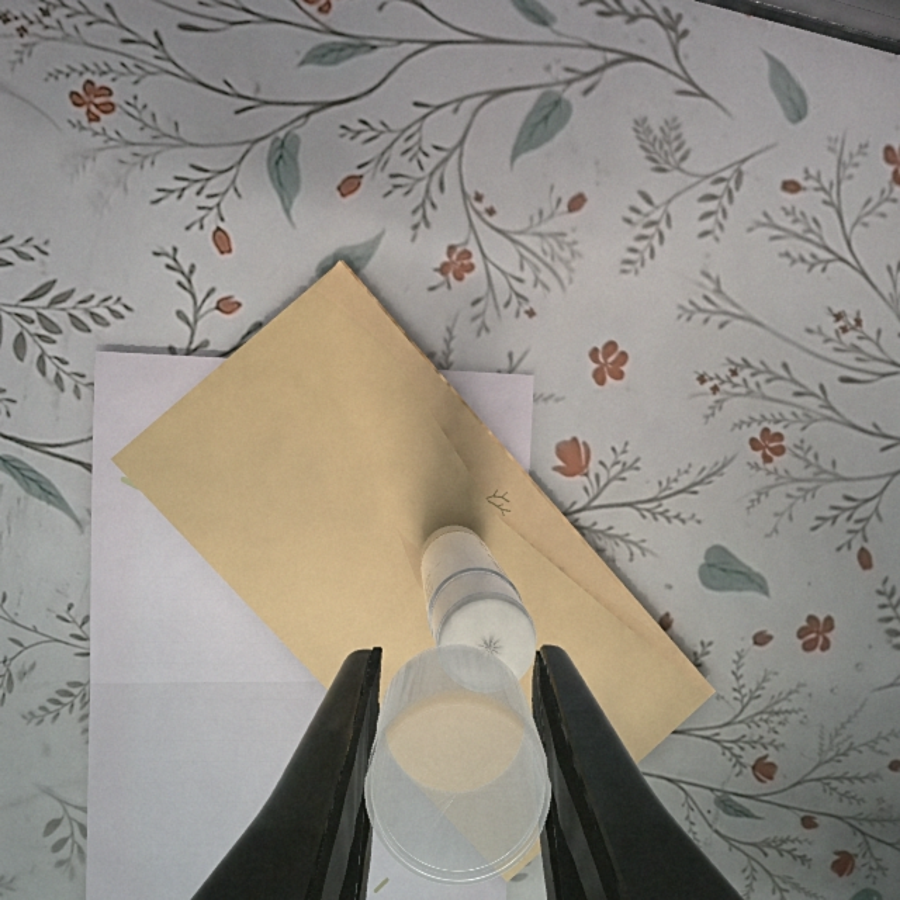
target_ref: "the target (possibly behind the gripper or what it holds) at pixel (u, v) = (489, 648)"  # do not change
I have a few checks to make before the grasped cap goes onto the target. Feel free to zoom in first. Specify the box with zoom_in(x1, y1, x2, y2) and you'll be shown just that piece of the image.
zoom_in(250, 480, 630, 860)
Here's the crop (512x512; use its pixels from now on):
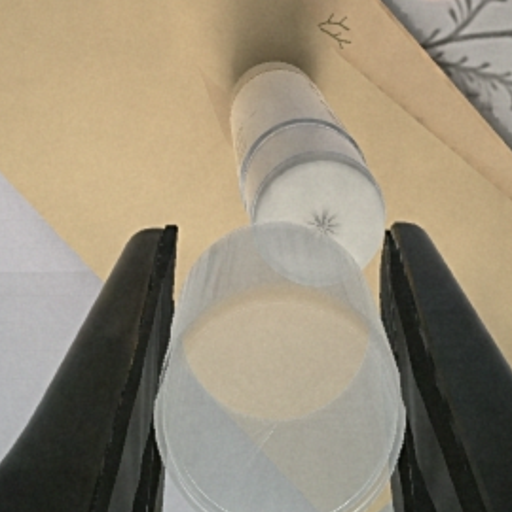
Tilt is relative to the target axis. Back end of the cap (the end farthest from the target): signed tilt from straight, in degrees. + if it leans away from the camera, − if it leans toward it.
-6.8°
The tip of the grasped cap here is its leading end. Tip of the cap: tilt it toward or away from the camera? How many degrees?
Toward, 6.8°
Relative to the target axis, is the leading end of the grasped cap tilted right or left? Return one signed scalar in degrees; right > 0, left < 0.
+2.2
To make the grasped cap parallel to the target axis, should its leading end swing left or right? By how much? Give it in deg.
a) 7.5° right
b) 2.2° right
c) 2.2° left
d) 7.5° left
c
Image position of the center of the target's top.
(322, 226)
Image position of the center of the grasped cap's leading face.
(275, 322)
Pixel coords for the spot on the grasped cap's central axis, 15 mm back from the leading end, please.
(278, 373)
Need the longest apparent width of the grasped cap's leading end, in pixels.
205 px
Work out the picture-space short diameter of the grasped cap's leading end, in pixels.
199 px
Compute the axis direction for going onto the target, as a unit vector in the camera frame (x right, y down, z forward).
[-0.08, -0.04, 1.00]
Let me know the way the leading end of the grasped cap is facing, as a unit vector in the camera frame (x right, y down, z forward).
[-0.01, 0.06, 1.00]
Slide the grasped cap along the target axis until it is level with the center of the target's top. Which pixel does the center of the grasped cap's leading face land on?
(259, 235)
